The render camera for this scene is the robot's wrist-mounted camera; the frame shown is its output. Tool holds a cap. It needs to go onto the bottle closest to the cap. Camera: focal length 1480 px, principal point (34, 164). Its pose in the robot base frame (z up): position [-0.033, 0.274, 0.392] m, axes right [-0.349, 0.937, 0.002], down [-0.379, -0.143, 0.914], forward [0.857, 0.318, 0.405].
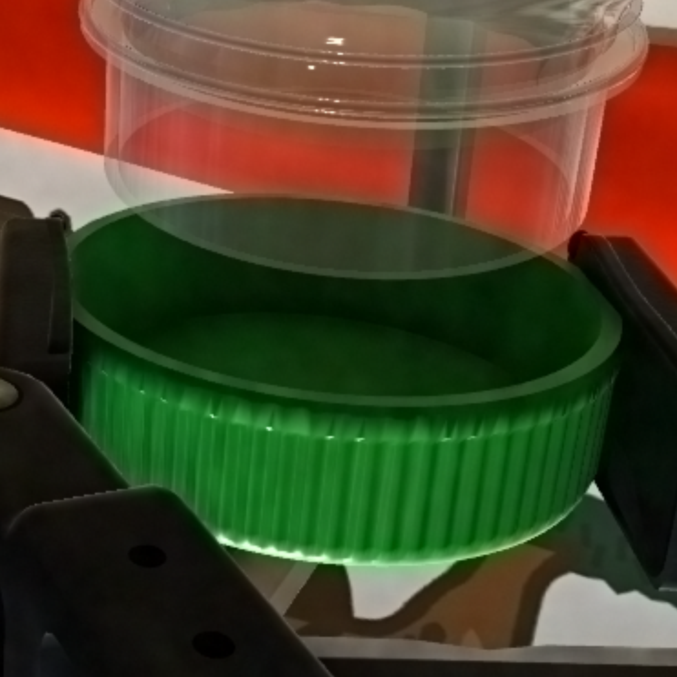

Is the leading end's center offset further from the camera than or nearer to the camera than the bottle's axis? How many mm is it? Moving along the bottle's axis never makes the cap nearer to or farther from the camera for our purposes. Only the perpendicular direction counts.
6 mm nearer

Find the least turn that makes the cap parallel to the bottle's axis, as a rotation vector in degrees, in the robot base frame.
[-4, 6, 0]

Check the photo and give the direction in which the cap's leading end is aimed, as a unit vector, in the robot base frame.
[0.10, 0.07, -0.99]

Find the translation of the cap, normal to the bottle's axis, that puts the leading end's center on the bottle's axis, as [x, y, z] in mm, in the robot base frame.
[5.0, 3.7, 0.0]

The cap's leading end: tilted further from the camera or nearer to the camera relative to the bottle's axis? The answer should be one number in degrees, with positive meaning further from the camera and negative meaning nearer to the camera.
7

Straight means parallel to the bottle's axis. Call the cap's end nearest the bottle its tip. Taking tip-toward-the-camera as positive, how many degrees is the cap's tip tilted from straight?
-7 degrees

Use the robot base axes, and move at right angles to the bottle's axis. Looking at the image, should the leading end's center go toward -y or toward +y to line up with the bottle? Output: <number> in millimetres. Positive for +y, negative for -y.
4

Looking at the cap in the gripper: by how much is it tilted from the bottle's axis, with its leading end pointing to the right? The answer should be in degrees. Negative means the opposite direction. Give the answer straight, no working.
0

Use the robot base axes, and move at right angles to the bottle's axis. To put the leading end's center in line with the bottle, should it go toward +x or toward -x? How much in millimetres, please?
5 mm +x

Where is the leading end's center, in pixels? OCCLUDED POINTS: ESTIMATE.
(325, 280)

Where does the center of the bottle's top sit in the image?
(339, 170)

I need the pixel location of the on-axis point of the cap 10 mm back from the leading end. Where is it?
(317, 367)

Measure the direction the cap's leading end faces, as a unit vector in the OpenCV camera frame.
[0.03, -0.95, -0.30]

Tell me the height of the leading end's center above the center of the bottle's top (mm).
10

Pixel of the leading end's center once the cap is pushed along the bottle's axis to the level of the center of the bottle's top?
(333, 194)
